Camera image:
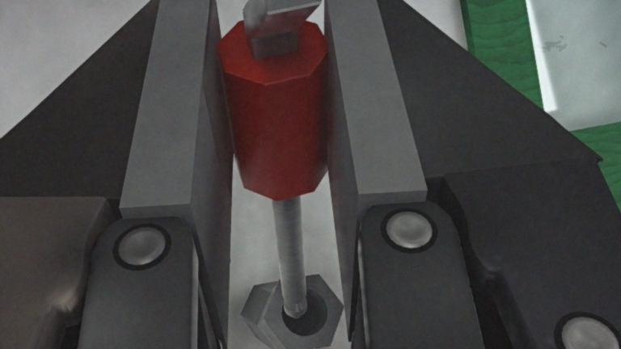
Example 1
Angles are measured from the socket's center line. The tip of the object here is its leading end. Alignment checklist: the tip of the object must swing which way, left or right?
left

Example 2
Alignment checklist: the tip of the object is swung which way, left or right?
right

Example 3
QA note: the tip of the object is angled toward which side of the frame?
Right

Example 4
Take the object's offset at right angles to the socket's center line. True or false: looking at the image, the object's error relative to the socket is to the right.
False

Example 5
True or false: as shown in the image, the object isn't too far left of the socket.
False

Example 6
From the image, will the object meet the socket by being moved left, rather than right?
No

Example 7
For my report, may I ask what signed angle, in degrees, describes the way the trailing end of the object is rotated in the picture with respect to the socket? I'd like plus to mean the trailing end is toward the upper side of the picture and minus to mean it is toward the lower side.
+23°

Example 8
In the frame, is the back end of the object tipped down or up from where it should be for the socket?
up

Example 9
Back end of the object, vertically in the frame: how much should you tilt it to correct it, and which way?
23°, down

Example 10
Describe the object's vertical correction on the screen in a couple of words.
Move it up

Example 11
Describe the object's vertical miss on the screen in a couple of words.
Too far down

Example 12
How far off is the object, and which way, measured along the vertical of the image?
1 mm toward the bottom
